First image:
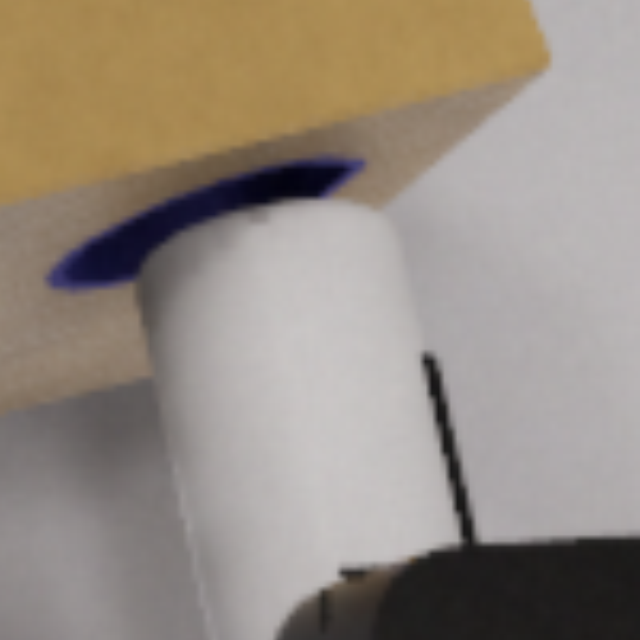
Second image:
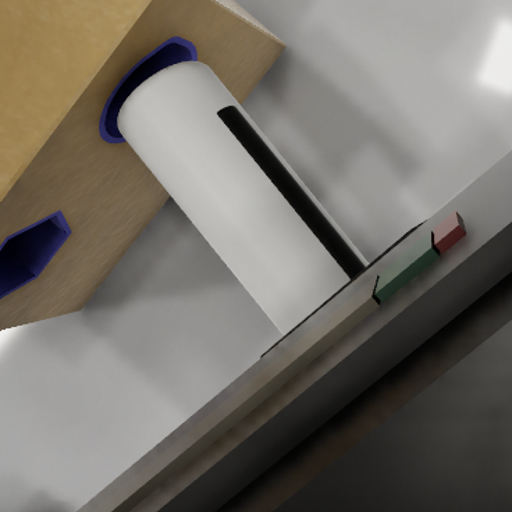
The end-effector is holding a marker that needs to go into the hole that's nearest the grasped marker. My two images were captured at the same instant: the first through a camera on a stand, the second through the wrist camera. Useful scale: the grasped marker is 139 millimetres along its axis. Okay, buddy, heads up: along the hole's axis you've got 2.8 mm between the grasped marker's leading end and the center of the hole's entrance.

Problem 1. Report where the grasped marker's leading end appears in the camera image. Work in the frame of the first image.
[261, 239]
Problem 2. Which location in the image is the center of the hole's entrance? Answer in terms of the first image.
[206, 222]
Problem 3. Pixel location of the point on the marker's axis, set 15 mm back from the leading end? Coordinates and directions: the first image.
[309, 460]
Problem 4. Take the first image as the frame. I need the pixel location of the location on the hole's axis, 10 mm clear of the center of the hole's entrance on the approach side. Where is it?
[262, 366]
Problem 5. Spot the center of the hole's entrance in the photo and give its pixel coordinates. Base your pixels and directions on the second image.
[151, 90]
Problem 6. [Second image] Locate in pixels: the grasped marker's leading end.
[159, 92]
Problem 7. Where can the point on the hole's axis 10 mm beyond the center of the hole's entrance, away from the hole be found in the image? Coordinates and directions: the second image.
[198, 131]
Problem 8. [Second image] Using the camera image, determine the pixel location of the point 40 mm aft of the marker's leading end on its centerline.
[321, 292]
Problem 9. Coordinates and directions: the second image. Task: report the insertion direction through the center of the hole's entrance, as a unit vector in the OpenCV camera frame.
[-0.76, -0.65, 0.03]
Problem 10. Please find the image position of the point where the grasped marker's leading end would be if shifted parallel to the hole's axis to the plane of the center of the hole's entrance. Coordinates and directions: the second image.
[146, 81]
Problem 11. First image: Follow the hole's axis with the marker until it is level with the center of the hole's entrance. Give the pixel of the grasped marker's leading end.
[245, 199]
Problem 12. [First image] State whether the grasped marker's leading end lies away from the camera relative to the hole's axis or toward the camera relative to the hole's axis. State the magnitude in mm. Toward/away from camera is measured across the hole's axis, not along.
toward, 2.2 mm
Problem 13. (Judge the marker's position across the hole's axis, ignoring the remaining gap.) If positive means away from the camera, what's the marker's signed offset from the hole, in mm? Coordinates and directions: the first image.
-2.2 mm
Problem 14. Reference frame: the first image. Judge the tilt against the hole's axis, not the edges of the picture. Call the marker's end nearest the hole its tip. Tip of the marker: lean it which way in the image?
Left
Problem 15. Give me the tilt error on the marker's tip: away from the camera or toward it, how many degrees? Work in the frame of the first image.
Away from the camera, 6°
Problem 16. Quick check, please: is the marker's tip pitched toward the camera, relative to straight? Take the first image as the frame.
No
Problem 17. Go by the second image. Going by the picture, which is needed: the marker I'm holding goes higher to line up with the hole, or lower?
lower
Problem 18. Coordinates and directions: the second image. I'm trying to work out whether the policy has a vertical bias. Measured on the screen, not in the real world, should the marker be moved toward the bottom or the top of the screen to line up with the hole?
Bottom
